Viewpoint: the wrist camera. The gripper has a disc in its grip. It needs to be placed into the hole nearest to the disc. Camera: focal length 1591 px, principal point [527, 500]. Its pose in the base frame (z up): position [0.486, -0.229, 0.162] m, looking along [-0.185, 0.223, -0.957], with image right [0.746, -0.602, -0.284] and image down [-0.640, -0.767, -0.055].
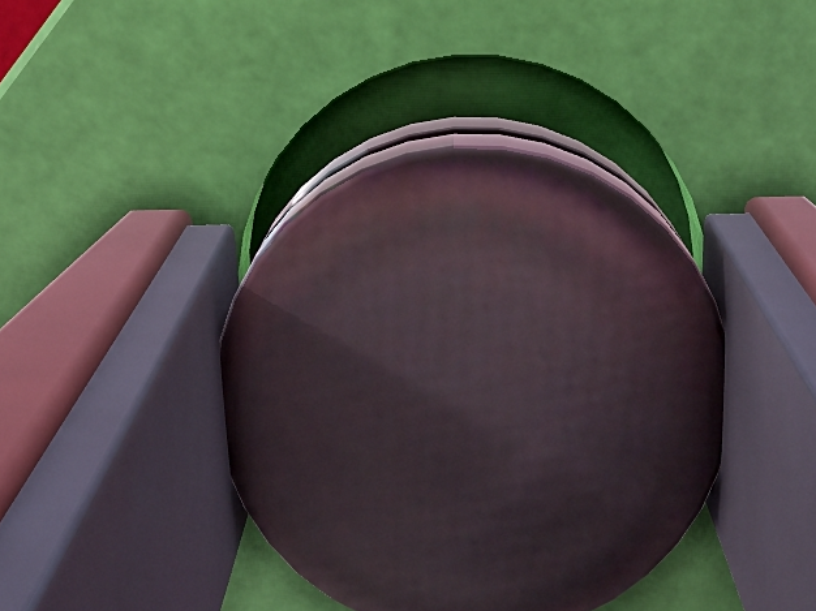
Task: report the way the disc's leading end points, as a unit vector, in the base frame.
[0.03, 0.51, -0.86]
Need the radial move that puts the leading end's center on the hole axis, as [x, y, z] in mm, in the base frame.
[1.5, 1.0, 0.7]
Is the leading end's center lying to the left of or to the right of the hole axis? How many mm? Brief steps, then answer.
Leading end at [473, 352], hole at [475, 296]
Gap along the axis ≈ 8.3 mm
Pushed straight in, it lands at [471, 320]
Its miss has a component of 6.0 px to the left
Scale that way ≈ 13.22 px/mm
Offset = 6.0 / 13.22 = 0.5 mm
=> Left, 0.5 mm
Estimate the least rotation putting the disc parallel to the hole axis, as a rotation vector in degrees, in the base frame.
[1, 0, 0]
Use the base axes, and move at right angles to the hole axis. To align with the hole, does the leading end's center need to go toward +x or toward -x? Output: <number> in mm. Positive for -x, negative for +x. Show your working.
Move to the right ≈ 0.5 mm, along [0.79, -0.53, -0.30]
Move further from the camera ≈ -1.9 mm, along [-0.61, -0.66, -0.43]
x: 0.5 × 0.79 + -1.9 × -0.61 = 1.6 mm
=> -1.6
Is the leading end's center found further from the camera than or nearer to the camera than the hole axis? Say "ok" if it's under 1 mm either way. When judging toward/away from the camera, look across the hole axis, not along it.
Further
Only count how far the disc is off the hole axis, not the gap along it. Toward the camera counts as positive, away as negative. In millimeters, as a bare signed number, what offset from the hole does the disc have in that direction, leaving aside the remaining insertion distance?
-1.9
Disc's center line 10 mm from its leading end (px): [475, 395]
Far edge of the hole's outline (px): [492, 512]
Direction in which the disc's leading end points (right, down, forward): [-0.04, -0.37, 0.93]
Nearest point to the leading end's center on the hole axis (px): [477, 326]
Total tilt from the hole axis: 1°
